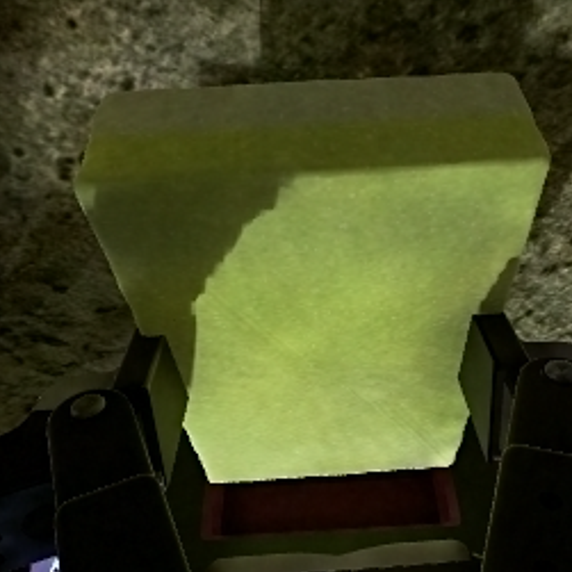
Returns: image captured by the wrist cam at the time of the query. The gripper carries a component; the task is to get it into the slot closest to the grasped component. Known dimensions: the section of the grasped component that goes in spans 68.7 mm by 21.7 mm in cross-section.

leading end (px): [329, 440]
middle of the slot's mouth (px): [329, 490]
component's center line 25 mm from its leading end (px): [328, 400]
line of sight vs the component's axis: 23 degrees
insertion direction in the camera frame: [0.00, 0.76, 0.65]
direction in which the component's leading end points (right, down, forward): [0.01, 0.66, 0.75]
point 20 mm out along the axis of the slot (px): [329, 456]
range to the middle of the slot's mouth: 20.7 cm
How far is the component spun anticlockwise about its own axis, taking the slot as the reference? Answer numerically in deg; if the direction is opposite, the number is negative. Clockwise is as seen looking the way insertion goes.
1
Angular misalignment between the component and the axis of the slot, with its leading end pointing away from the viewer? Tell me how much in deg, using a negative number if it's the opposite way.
8
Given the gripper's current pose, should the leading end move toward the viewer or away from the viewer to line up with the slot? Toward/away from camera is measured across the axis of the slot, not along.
toward
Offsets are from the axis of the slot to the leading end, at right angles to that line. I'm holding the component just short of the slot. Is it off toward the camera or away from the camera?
It's off away from the camera.
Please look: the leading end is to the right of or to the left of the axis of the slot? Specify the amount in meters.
0.0003 m right
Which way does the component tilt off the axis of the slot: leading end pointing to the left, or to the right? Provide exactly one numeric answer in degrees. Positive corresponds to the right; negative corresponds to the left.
1
